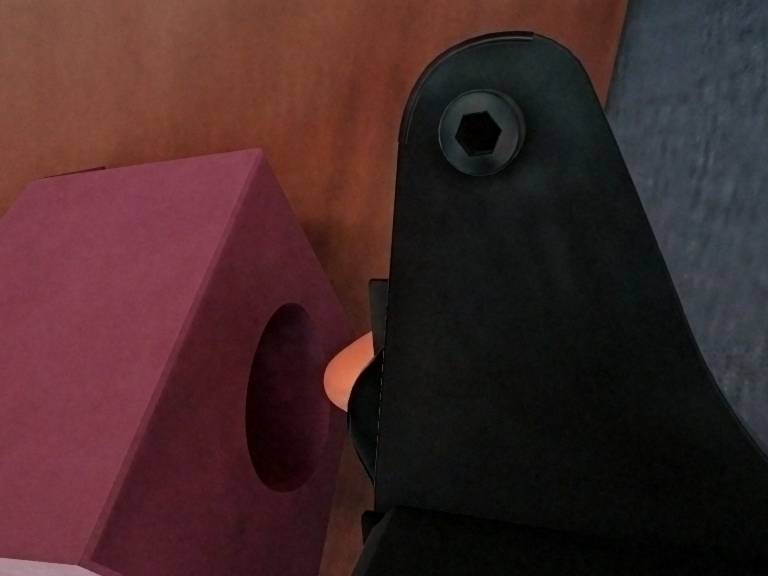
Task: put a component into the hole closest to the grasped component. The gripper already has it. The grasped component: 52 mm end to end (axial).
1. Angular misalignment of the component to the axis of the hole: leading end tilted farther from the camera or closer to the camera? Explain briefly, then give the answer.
Leading end at (323, 382)
10 mm back along its center line: (378, 378)
If it were straight, that would be at (375, 382)
The difference has a component of 4.2 px farther from the camera
At about 1.67 px/mm, that's 4.2 / 1.67 = 2.5 mm
Its tail end leans asin(2.5 / 10) = 14° that way, so its leading end points closer to the camera
Final answer: closer
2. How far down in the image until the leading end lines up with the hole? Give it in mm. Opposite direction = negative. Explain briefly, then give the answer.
Leading end at (323, 382), hole at (294, 398)
Gap along the axis ≈ 6.8 mm
Pushed straight in, it lands at (290, 383)
Its miss has a component of 15.3 px up in the image
Scale that way ≈ 5.4 px/mm
Offset = 15.3 / 5.4 = 2.8 mm
Final answer: 2.8
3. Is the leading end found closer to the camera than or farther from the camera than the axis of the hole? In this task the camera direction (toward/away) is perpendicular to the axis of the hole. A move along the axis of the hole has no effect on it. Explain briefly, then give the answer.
Leading end at (323, 382), hole at (294, 398)
Gap along the axis ≈ 6.8 mm
Pushed straight in, it lands at (290, 383)
Its miss has a component of 4.3 px closer to the camera
Scale that way ≈ 2.34 px/mm
Offset = 4.3 / 2.34 = 1.8 mm
Final answer: closer
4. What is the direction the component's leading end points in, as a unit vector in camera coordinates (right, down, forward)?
[-1.00, 0.09, 0.02]
